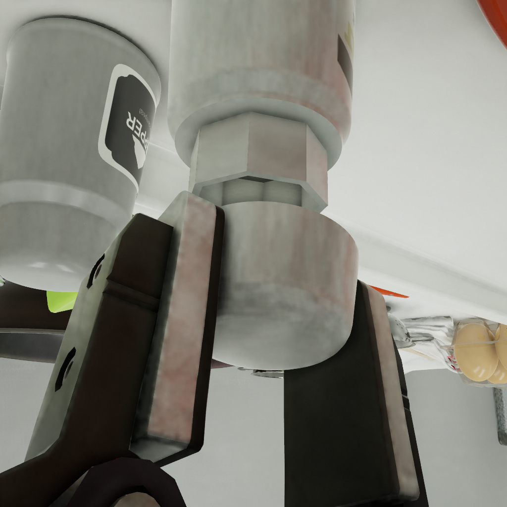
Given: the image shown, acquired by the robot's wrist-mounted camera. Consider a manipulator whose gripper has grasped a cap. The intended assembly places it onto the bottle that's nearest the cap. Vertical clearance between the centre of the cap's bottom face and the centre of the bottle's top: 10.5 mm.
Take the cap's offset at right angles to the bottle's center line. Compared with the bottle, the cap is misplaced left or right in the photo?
Right
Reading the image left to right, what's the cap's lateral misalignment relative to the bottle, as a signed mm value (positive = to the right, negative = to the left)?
+2.4 mm
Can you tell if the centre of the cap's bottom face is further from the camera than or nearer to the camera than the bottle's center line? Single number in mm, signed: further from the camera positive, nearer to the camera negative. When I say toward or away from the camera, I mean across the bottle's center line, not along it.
0.1
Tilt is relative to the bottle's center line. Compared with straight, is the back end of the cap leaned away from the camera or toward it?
Toward the camera
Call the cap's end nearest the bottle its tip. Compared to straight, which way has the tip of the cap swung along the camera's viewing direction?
Away from the camera
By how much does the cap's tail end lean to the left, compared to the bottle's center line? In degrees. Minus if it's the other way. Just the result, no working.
2.9
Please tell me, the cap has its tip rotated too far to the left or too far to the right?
Too far to the right.
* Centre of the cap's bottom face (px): [267, 260]
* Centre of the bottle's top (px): [255, 206]
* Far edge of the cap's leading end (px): [263, 303]
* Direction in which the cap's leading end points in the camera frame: [0.09, -0.82, 0.56]
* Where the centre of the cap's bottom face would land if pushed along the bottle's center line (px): [268, 207]
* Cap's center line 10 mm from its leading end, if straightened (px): [265, 315]
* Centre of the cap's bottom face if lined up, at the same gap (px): [253, 260]
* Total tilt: 15.4°
